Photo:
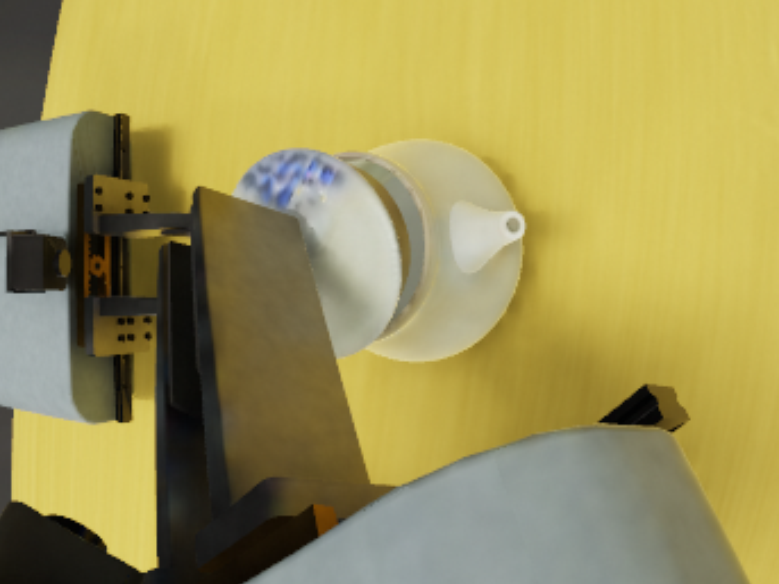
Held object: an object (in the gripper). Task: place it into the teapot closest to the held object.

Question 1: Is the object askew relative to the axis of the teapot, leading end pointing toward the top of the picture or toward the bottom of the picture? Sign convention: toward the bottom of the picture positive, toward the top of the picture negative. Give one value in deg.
-14
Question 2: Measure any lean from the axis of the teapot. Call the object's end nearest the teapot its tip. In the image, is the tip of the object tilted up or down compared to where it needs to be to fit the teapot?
up
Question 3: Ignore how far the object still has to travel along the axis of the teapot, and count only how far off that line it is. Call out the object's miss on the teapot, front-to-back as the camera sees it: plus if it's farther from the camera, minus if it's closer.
-3 mm
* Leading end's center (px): (335, 245)
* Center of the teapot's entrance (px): (341, 248)
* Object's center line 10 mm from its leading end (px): (316, 252)
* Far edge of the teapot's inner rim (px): (271, 244)
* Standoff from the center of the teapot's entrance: 7 mm
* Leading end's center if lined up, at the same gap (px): (328, 247)
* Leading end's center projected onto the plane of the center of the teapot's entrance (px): (348, 245)
